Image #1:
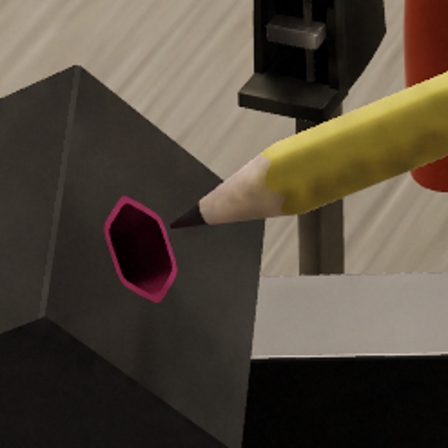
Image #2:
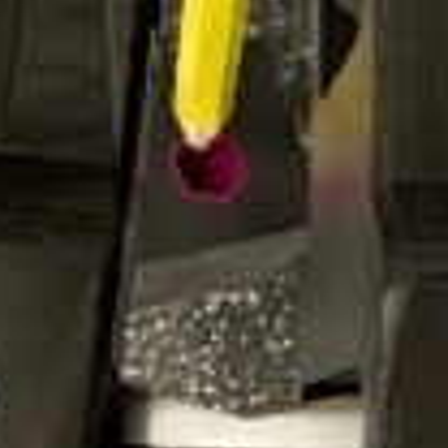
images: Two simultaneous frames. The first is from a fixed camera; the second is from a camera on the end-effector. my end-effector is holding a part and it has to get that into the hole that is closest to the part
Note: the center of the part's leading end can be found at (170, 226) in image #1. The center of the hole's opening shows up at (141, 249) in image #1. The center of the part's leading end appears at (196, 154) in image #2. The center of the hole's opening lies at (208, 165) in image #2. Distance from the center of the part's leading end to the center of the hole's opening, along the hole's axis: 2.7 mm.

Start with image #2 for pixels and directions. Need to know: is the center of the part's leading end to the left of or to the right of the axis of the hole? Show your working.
Leading end at (196, 154), hole at (208, 165)
Gap along the axis ≈ 2.7 mm
Pushed straight in, it lands at (191, 162)
Its miss has a component of 17.2 px to the left
Scale that way ≈ 7.08 px/mm
Offset = 17.2 / 7.08 = 2.4 mm
Final answer: left
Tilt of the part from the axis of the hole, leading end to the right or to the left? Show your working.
Leading end at (196, 154)
30 mm back along its center line: (212, 32)
If it were straight, that would be at (266, 60)
The difference has a component of 50.3 px to the left
At about 8.17 px/mm, that's 50.3 / 8.17 = 6.2 mm
Its back end leans asin(6.2 / 30) = 12° that way, so its leading end points to the right
Final answer: right
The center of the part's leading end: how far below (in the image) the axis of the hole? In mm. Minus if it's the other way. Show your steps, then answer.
Leading end at (196, 154), hole at (208, 165)
Gap along the axis ≈ 2.7 mm
Pushed straight in, it lands at (191, 162)
Its miss has a component of 1.9 px toward the top of the picture
Scale that way ≈ 6.75 px/mm
Offset = 1.9 / 6.75 = 0.3 mm
Final answer: -0.3
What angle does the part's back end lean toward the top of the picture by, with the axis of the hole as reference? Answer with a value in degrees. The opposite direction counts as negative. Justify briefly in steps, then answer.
Leading end at (196, 154)
30 mm back along its center line: (212, 32)
If it were straight, that would be at (266, 60)
The difference has a component of 26.2 px toward the top of the picture
At about 7.61 px/mm, that's 26.2 / 7.61 = 3.4 mm
Its back end leans asin(3.4 / 30) = 7° that way, so its leading end points toward the bottom of the picture
Final answer: 7
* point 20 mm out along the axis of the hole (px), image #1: (302, 185)
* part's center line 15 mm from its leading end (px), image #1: (306, 171)
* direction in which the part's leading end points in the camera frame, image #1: [-0.87, 0.31, 0.38]
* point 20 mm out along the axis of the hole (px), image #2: (253, 107)
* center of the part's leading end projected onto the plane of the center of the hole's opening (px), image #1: (149, 234)
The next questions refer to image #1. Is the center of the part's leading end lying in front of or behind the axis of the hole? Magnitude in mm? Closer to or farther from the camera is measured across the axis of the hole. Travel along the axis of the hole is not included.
2.2 mm behind
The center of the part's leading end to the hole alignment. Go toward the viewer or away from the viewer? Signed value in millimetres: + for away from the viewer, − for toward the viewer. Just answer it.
-2.2
